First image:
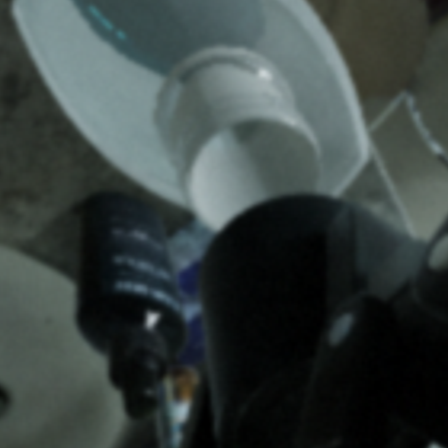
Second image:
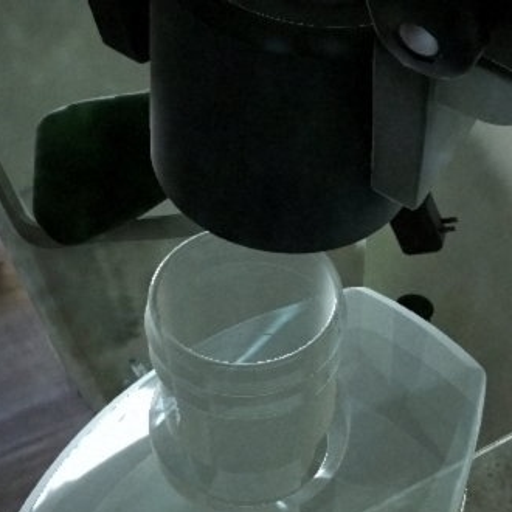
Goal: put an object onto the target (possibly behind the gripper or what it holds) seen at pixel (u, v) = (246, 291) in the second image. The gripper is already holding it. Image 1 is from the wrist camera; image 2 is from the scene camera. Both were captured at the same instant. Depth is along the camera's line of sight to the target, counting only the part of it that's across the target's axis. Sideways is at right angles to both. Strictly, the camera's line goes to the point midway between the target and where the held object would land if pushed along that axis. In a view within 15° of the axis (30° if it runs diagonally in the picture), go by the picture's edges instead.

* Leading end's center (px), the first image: [294, 274]
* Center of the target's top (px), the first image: [255, 180]
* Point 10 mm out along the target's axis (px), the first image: [264, 199]
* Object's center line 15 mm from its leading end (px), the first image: [307, 322]
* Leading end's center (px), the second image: [285, 153]
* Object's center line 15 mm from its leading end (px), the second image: [293, 83]
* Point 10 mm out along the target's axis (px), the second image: [244, 253]
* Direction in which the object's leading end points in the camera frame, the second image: [-0.16, 0.60, 0.79]
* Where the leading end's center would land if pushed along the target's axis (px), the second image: [286, 284]
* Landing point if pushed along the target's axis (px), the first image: [261, 205]

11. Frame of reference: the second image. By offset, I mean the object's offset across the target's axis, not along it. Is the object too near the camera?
No

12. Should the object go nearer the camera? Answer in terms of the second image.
Yes

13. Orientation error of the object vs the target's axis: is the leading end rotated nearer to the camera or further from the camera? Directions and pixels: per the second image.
Further

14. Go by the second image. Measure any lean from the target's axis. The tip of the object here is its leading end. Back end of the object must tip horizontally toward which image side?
Left

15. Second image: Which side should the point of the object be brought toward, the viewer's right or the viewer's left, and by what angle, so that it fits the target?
The viewer's right, 5°

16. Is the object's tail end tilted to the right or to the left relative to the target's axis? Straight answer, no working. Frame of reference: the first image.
Left

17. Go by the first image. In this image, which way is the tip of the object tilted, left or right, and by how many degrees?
Right, 6 degrees
